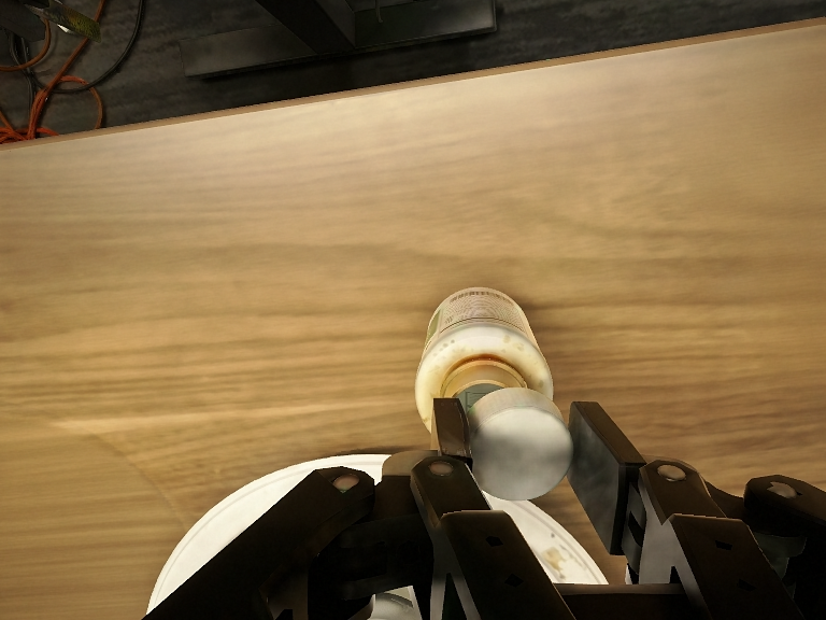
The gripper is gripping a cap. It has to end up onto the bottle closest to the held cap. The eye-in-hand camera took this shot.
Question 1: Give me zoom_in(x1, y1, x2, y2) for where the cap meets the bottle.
zoom_in(380, 300, 610, 530)
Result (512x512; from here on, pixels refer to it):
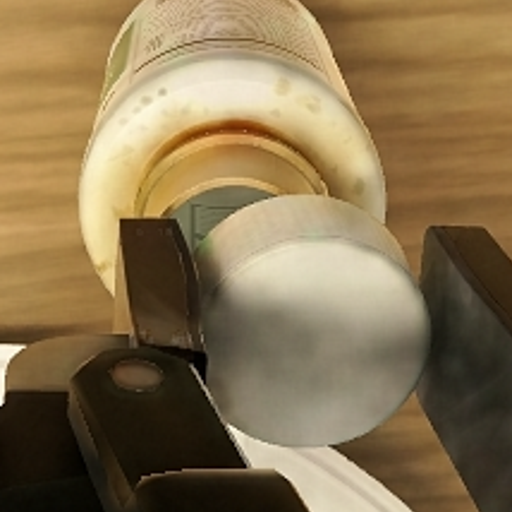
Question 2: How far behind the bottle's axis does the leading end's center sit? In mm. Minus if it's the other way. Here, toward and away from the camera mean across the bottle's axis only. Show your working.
Leading end at (293, 299), bottle at (235, 264)
Gap along the axis ≈ 5.8 mm
Pushed straight on, it lands at (290, 280)
Its miss has a component of 22.1 px away from the viewer
Scale that way ≈ 7.75 px/mm
Offset = 22.1 / 7.75 = 2.9 mm
Answer: 2.9
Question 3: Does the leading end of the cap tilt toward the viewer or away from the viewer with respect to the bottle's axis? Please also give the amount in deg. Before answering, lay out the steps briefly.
Leading end at (293, 299)
10 mm back along its center line: (310, 343)
If it were straight, that would be at (299, 334)
The difference has a component of 10.1 px away from the viewer
At about 8.43 px/mm, that's 10.1 / 8.43 = 1.2 mm
Its back end leans asin(1.2 / 10) = 7° that way, so its leading end points toward the viewer
Answer: 7° toward
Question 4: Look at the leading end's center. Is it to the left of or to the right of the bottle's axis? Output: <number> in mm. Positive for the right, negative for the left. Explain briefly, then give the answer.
Leading end at (293, 299), bottle at (235, 264)
Gap along the axis ≈ 5.8 mm
Pushed straight on, it lands at (290, 280)
Its miss has a component of 52.1 px to the right
Scale that way ≈ 8.2 px/mm
Offset = 52.1 / 8.2 = 6.4 mm
Answer: 6.4
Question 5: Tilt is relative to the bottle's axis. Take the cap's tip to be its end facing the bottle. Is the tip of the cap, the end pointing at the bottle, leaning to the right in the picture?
No
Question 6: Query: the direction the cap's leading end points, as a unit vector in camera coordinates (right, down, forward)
[-0.04, -0.30, 0.95]
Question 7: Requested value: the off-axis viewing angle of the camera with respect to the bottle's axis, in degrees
21
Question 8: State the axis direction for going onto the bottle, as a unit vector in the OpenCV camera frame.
[0.08, -0.20, 0.98]
